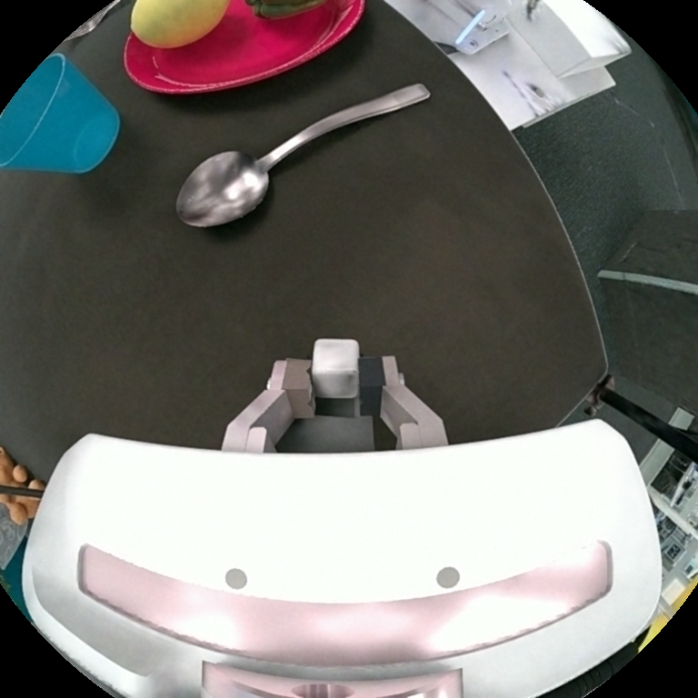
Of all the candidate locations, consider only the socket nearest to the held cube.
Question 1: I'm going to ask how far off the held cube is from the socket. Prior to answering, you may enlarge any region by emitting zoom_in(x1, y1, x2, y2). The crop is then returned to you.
zoom_in(280, 330, 390, 440)
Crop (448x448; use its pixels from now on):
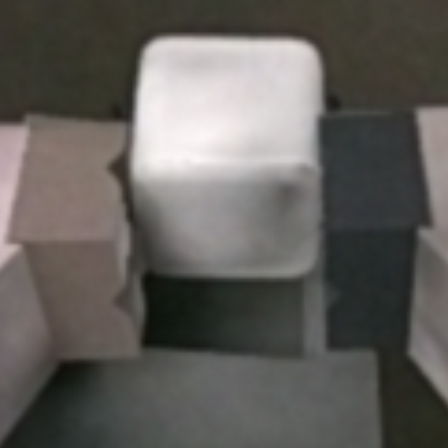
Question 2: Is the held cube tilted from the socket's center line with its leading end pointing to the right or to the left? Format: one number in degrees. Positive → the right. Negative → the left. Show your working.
Leading end at (229, 214)
10 mm back along its center line: (229, 153)
If it were straight, that would be at (243, 157)
The difference has a component of 14.1 px to the left
At about 9.77 px/mm, that's 14.1 / 9.77 = 1.4 mm
Its back end leans asin(1.4 / 10) = 8° that way, so its leading end points to the right
Answer: 8
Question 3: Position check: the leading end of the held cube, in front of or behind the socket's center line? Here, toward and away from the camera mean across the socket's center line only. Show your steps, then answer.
Leading end at (229, 214), socket at (219, 262)
Gap along the axis ≈ 7.3 mm
Pushed straight in, it lands at (220, 251)
Its miss has a component of 11.4 px away from the viewer
Scale that way ≈ 7.23 px/mm
Offset = 11.4 / 7.23 = 1.6 mm
Answer: behind
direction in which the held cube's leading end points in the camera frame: [-0.04, 0.71, 0.71]
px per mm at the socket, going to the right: 8.9
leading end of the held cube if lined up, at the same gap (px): (228, 226)
